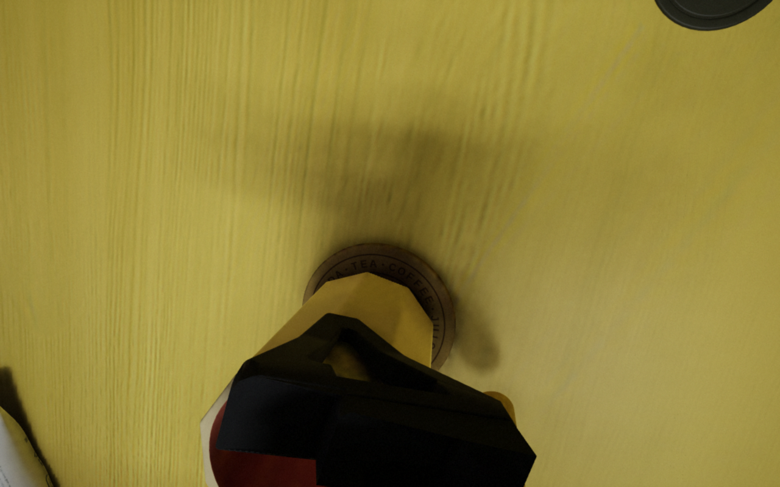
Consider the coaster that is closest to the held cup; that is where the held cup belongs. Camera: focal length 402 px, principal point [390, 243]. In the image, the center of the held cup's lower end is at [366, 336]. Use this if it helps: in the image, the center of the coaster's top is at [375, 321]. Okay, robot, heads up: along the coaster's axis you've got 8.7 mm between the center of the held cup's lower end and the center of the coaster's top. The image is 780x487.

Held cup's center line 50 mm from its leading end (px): [345, 383]
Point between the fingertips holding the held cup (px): [314, 401]
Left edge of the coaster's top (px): [301, 315]
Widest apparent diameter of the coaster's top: 159 px
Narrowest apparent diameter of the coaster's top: 143 px
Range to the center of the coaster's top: 25.1 cm
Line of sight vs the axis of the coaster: 26.6°

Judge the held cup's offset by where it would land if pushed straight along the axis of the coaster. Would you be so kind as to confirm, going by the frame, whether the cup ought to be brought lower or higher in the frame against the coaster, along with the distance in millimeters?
Higher, 5.8 mm

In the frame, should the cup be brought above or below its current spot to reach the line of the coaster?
Above

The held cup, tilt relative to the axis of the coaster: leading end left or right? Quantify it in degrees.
Left, 3.7°

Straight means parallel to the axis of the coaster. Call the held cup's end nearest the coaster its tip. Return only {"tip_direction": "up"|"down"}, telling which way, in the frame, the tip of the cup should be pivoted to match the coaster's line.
{"tip_direction": "down"}
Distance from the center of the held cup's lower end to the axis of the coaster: 6.5 mm
